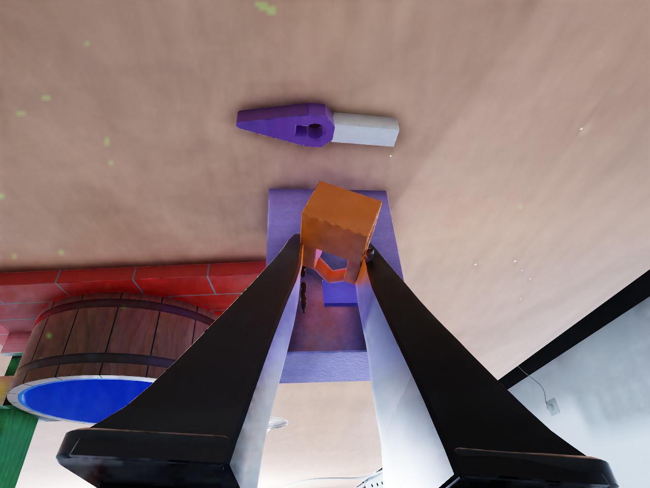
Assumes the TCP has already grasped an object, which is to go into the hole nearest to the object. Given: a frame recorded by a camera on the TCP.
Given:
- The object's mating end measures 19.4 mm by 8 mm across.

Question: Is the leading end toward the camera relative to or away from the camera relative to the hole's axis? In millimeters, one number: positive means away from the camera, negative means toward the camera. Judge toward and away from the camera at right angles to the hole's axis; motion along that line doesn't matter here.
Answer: +0.4
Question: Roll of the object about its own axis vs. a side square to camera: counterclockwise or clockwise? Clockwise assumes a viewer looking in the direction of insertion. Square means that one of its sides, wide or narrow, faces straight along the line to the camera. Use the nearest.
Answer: Clockwise
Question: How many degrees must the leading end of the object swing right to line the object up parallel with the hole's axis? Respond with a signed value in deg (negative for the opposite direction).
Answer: 0
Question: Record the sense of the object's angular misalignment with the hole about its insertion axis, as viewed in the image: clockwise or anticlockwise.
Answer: clockwise
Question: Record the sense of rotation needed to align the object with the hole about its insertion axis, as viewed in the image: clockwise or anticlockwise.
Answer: anticlockwise
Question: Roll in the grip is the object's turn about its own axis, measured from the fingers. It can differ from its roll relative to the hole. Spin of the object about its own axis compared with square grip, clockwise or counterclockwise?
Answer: Clockwise
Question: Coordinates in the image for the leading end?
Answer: (330, 279)
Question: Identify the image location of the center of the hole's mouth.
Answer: (353, 292)
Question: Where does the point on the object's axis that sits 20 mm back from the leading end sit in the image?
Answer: (335, 247)
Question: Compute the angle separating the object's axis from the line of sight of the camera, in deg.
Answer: 31°
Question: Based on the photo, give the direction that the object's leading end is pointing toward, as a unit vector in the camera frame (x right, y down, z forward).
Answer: [-0.08, 0.58, 0.81]
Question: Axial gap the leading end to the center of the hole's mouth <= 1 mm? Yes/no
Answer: No
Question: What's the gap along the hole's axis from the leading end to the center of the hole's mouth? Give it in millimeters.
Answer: 4.3 mm
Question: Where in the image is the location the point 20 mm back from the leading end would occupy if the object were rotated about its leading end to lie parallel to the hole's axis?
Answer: (336, 247)
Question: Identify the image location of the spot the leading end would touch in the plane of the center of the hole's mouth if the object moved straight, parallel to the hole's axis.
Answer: (328, 285)
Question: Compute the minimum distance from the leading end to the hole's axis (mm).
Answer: 9.4 mm
